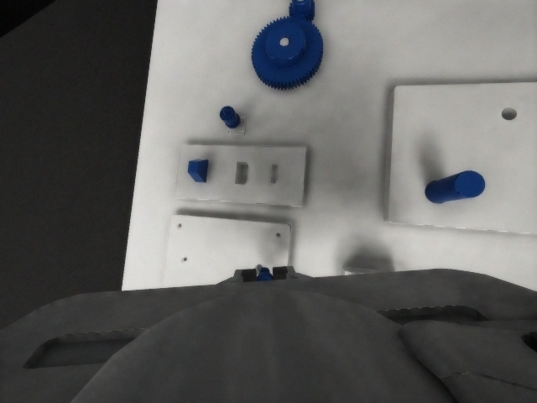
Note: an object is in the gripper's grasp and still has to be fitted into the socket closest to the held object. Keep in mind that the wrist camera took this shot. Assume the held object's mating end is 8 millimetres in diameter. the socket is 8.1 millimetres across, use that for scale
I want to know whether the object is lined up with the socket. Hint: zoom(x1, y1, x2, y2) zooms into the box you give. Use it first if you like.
zoom(210, 210, 310, 310)
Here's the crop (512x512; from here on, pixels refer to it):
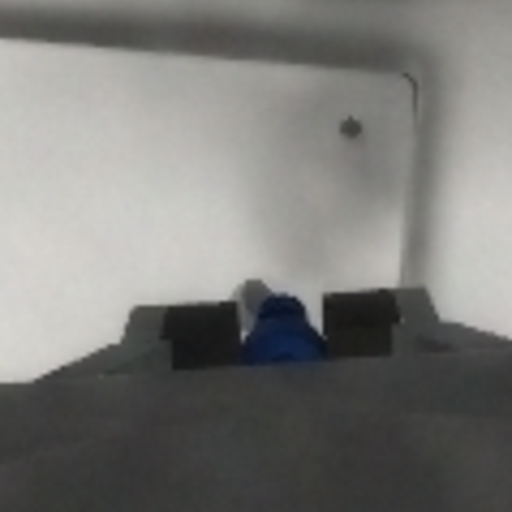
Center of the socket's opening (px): (253,306)
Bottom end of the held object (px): (281,318)
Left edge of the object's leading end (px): (255,319)
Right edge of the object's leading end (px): (308,318)
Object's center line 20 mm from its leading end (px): (283,360)
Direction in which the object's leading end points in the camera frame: [-0.03, 0.01, 1.00]
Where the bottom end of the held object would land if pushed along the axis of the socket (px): (293,307)
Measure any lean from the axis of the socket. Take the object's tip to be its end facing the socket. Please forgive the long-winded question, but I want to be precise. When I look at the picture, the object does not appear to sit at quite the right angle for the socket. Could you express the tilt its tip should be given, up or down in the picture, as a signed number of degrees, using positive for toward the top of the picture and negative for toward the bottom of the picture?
-4°
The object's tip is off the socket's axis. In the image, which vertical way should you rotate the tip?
Down
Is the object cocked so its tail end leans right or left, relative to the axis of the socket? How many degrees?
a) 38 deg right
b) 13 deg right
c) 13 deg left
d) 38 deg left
b
